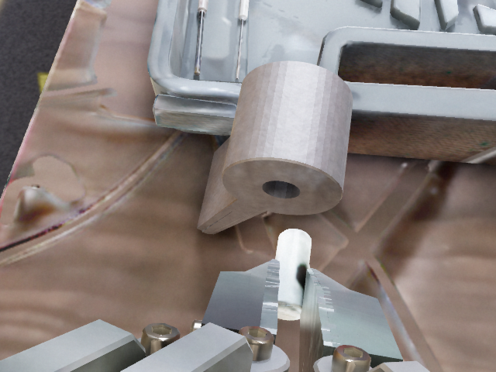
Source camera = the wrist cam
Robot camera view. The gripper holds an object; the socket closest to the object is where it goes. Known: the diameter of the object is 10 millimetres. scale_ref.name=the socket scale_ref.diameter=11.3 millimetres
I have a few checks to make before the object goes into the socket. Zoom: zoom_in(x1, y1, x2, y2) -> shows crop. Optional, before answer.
zoom_in(170, 112, 430, 372)
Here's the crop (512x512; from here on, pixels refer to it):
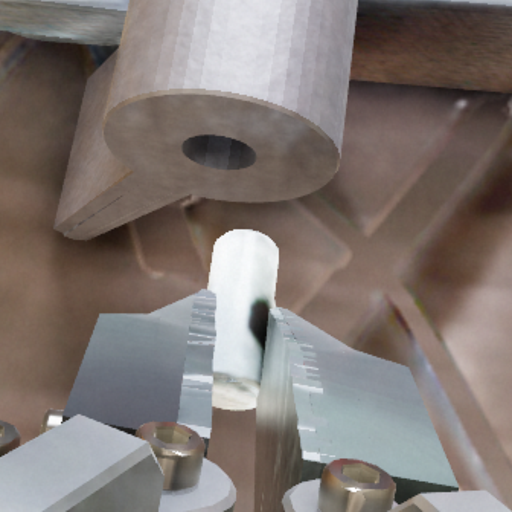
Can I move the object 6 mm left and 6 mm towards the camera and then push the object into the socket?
No. That move goes the wrong way. Swing the object's rear end 11 degrees away from the camera, pivoting on its leading end. Move the object 6 mm left and 6 mm away from the camera. Then guide it straight in.
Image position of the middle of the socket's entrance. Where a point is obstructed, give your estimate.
[218, 152]
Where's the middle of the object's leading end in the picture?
[247, 244]
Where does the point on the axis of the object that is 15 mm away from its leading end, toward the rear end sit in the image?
[234, 342]
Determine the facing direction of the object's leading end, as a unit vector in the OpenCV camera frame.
[0.16, -0.78, 0.60]
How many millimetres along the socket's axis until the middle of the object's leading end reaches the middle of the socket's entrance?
16 mm
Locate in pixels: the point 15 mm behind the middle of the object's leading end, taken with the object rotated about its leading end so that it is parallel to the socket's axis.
[231, 350]
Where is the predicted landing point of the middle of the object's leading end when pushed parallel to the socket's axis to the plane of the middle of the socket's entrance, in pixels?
[262, 140]
